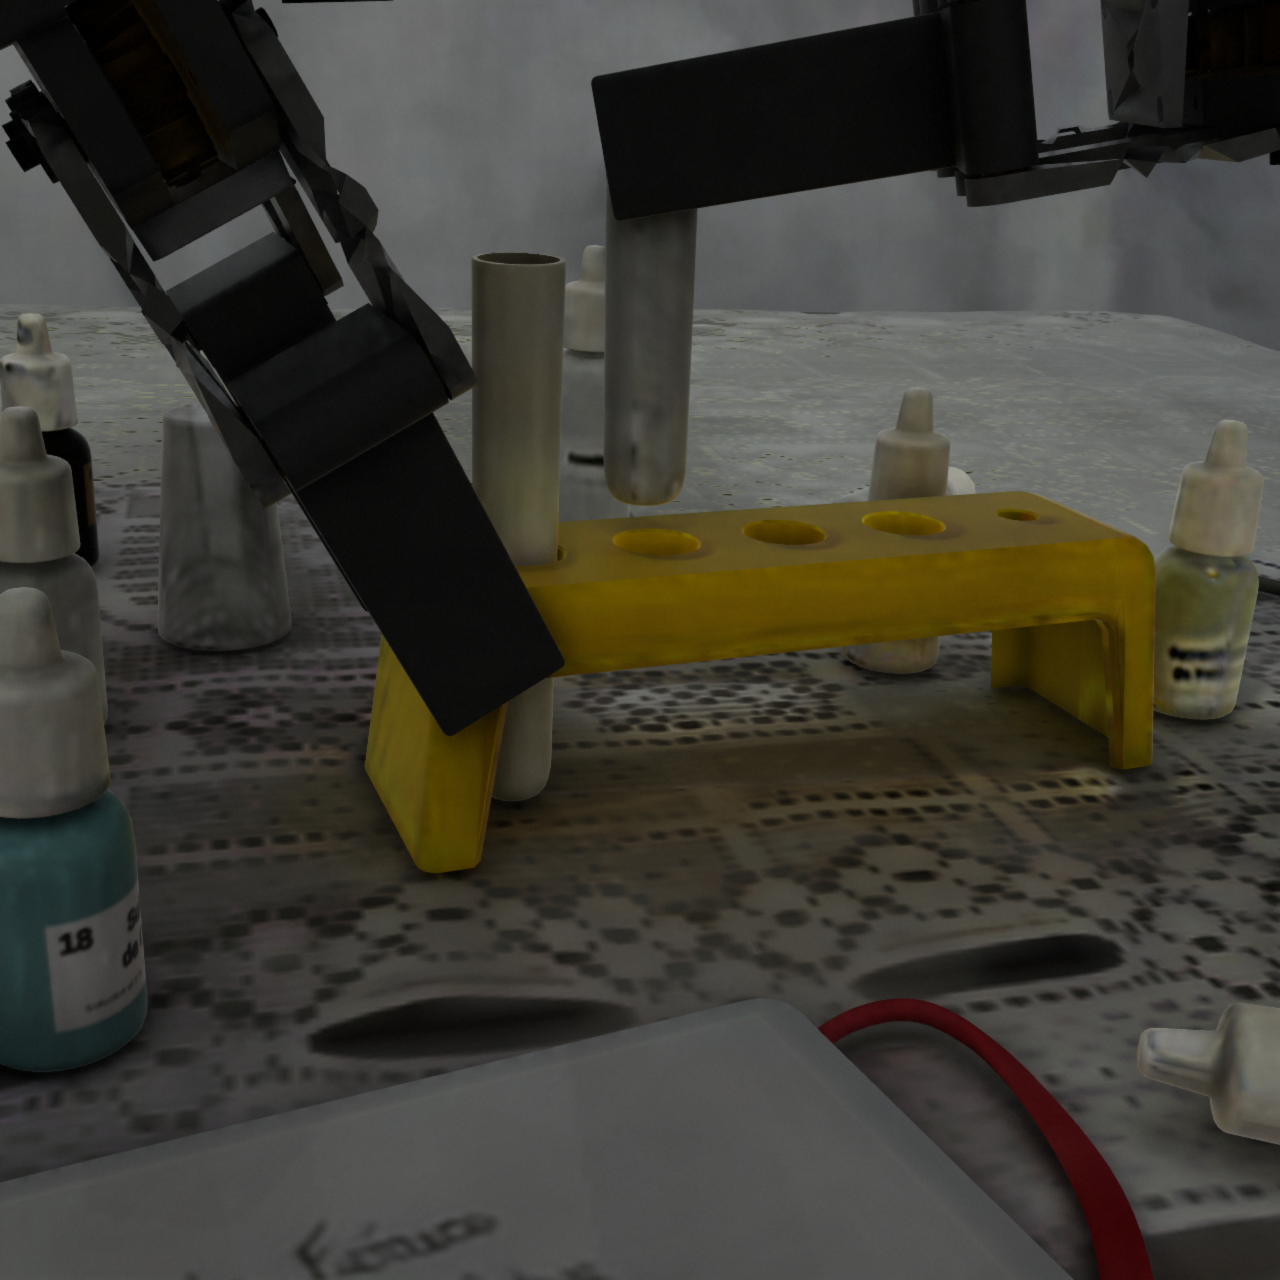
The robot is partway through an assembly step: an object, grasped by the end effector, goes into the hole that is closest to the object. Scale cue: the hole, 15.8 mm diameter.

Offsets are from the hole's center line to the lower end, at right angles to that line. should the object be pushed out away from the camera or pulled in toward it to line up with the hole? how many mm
pulled in toward the camera, 6.4 mm

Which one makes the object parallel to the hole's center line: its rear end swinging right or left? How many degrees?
right, 1 deg

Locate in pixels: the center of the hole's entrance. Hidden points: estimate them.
x=656, y=541

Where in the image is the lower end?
x=644, y=499

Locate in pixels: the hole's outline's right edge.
x=699, y=543

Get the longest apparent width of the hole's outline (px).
84 px

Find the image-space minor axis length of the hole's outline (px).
25 px

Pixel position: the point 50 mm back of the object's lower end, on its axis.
x=650, y=232

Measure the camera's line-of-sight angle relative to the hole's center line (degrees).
73 deg

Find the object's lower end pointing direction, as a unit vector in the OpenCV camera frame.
[-0.02, 0.94, 0.35]

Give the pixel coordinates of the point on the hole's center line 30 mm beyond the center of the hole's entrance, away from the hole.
x=665, y=384

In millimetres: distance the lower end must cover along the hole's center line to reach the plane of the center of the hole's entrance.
6.3 mm

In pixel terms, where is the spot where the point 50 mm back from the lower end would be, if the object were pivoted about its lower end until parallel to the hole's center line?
x=657, y=232

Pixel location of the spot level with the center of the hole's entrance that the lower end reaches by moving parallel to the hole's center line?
x=642, y=531
